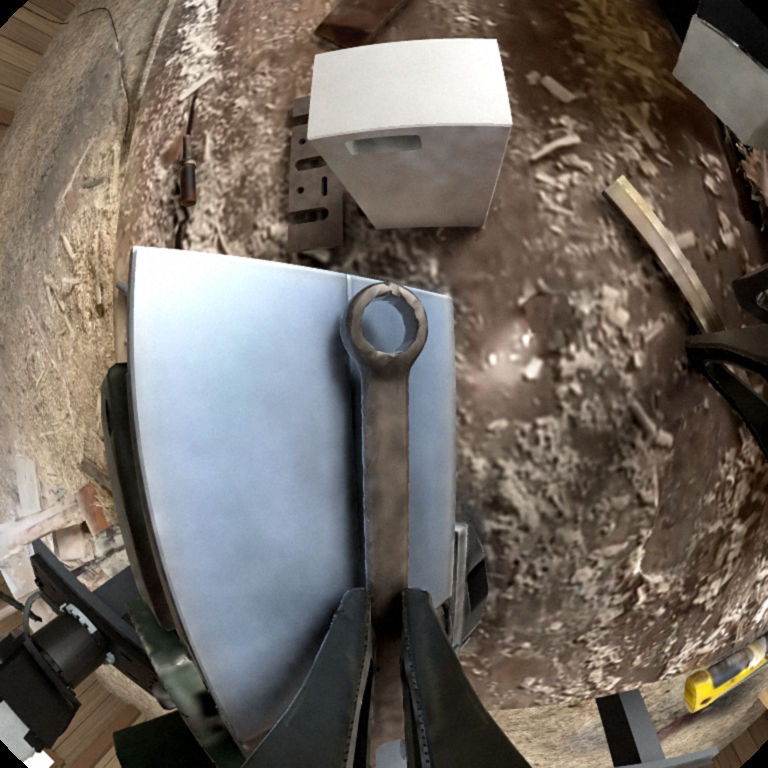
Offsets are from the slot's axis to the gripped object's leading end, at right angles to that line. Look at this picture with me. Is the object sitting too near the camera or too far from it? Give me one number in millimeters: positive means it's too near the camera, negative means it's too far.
+8 mm
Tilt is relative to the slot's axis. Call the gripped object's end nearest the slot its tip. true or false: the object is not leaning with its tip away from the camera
false
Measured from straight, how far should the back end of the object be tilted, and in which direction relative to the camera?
7°, away from the camera
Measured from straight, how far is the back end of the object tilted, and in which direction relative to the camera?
7°, toward the camera
